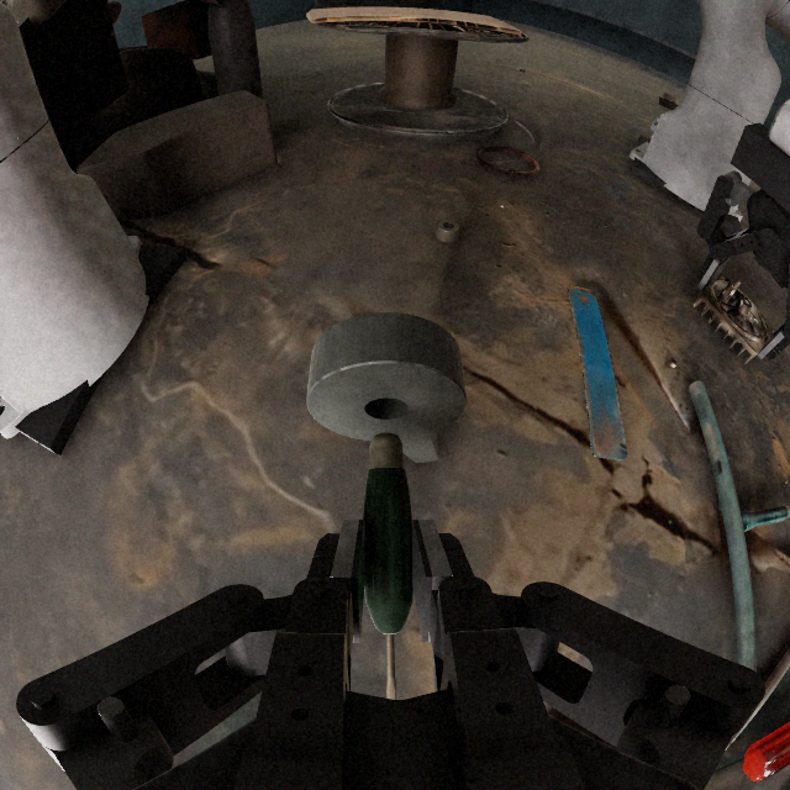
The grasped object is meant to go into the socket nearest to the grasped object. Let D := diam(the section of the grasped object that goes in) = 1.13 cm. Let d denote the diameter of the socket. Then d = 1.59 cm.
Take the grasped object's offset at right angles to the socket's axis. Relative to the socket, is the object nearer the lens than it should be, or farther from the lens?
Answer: Nearer

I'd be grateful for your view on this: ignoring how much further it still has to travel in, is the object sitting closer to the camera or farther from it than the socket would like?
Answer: closer

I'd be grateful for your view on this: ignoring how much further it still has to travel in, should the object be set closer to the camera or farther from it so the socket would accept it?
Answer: farther

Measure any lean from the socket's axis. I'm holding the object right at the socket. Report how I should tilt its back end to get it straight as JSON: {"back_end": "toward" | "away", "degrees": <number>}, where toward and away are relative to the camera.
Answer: {"back_end": "toward", "degrees": 15}

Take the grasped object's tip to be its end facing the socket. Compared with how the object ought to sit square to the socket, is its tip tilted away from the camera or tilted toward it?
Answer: Toward it

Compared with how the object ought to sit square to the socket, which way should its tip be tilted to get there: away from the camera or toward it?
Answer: Away from the camera
